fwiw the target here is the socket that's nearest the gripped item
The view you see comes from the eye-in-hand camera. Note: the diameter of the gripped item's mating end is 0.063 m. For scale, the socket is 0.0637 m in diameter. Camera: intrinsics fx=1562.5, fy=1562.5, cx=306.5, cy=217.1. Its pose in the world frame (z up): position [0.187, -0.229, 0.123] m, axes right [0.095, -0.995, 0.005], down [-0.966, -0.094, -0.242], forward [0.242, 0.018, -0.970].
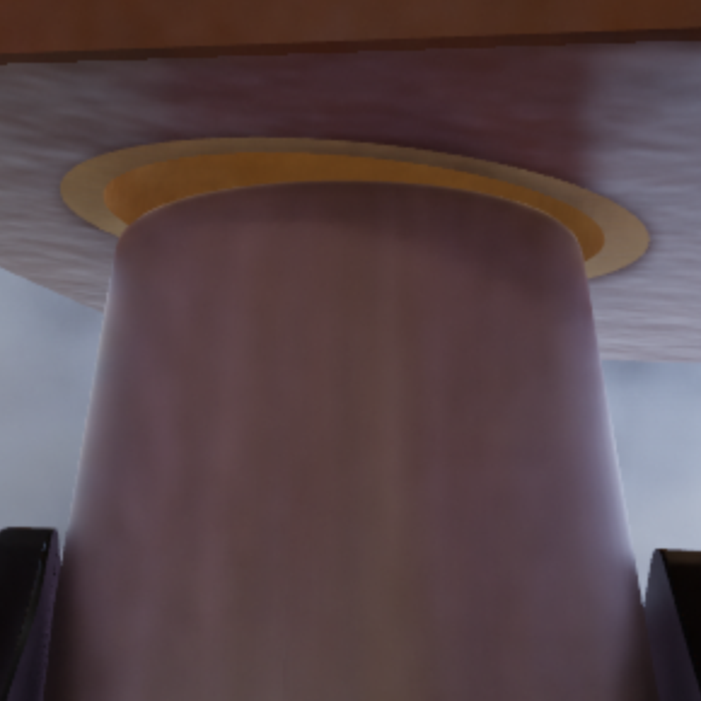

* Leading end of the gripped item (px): (347, 240)
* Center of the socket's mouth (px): (352, 227)
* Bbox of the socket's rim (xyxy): [103, 152, 604, 282]
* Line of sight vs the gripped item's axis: 75°
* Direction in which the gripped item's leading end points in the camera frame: [0.01, -0.96, 0.27]
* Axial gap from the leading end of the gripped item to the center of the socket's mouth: 3.2 mm
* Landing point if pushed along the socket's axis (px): (350, 215)
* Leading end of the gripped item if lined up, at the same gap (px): (349, 251)
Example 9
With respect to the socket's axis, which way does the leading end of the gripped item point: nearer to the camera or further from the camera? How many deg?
Further, 1°
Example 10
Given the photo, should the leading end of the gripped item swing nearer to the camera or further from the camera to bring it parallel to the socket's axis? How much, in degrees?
Nearer, 1°
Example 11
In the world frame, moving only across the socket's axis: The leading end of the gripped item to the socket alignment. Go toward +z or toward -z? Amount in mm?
-z, 5.7 mm
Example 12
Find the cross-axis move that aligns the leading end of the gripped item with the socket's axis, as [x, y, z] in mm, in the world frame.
[0.0, -0.4, -5.7]
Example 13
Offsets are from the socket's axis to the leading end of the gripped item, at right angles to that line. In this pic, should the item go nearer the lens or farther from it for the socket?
Farther
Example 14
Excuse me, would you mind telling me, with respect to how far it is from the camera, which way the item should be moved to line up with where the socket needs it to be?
Farther from the camera
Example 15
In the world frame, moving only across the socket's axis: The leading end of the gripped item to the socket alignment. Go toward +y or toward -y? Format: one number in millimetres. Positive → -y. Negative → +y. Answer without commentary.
0.4
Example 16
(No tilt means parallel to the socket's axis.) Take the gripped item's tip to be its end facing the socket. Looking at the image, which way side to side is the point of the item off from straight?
Left
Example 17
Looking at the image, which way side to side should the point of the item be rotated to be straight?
Right
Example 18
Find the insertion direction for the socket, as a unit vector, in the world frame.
[1.00, 0.00, 0.00]
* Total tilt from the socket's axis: 5°
